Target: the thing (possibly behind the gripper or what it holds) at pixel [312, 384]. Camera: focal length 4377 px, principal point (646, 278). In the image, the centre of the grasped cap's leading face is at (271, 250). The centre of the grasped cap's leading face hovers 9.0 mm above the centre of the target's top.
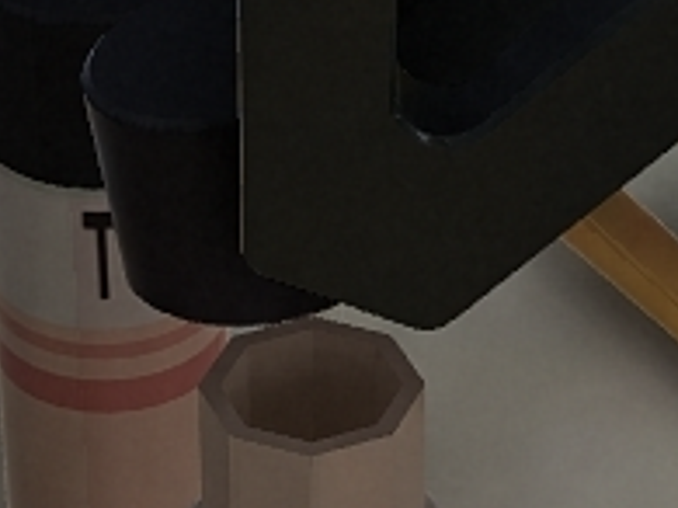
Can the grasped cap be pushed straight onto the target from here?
Not yet. Swing the grasped cap's back end 9° to the right and 4° nearer to the camera, pivoting on its leading end. Shift the grasped cap 2.6 mm to the right and 3.2 mm nearer to the camera. Then guide it straight on.

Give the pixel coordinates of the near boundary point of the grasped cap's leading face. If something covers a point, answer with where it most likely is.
(270, 331)

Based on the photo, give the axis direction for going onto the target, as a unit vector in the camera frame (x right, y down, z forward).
[-0.03, 0.80, 0.60]

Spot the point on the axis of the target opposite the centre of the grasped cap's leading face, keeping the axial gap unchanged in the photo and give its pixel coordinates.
(310, 278)

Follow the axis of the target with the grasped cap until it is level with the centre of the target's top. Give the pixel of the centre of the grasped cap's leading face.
(273, 356)

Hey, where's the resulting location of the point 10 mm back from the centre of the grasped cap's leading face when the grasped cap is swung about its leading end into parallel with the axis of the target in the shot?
(268, 127)
